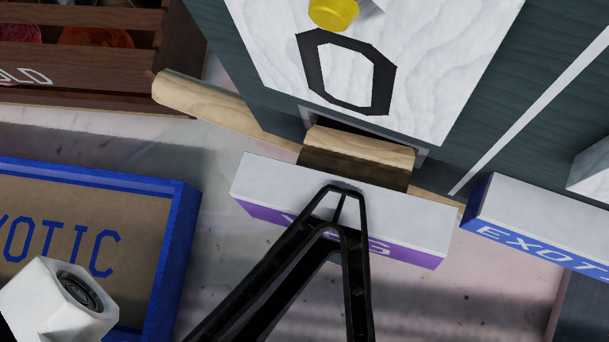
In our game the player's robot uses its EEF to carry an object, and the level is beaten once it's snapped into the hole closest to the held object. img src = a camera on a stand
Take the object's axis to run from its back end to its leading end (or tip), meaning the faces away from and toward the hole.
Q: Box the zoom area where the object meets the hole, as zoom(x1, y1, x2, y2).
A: zoom(260, 40, 480, 260)
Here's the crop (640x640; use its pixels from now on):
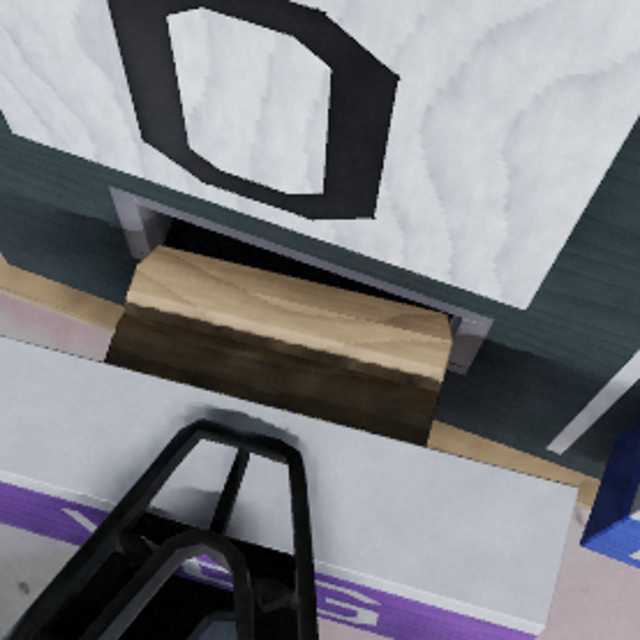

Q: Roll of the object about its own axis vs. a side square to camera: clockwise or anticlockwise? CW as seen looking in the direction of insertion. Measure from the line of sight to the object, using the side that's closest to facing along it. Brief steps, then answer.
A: Across its leading end, its midline runs from (160, 266) to (447, 336)
Square to the camera, that would run from (159, 259) to (444, 343)
So it's rolled about 7° anticlockwise
Answer: anticlockwise

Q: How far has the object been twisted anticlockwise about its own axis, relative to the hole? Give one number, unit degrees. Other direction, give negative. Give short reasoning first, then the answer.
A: Across its leading end, its midline runs from (160, 266) to (447, 336)
Matched to the hole, that would run from (160, 263) to (446, 339)
So it's rolled about 3° anticlockwise
Answer: 3

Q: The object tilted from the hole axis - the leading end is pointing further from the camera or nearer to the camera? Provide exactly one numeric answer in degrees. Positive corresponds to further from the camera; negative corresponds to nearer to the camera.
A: 6

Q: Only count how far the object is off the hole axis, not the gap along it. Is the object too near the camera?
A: Yes

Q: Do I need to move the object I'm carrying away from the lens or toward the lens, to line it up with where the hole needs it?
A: I need to move it away from the lens.
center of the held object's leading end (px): (300, 301)
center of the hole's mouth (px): (295, 284)
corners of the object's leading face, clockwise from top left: (153, 240), (453, 312), (442, 359), (167, 291)
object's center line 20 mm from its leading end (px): (257, 443)
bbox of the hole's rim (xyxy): [140, 206, 457, 358]
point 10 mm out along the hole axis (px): (268, 353)
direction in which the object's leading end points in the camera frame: [0.31, -0.91, 0.28]
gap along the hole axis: 2.6 mm
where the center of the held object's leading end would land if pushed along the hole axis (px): (308, 282)
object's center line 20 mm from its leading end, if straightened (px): (244, 442)
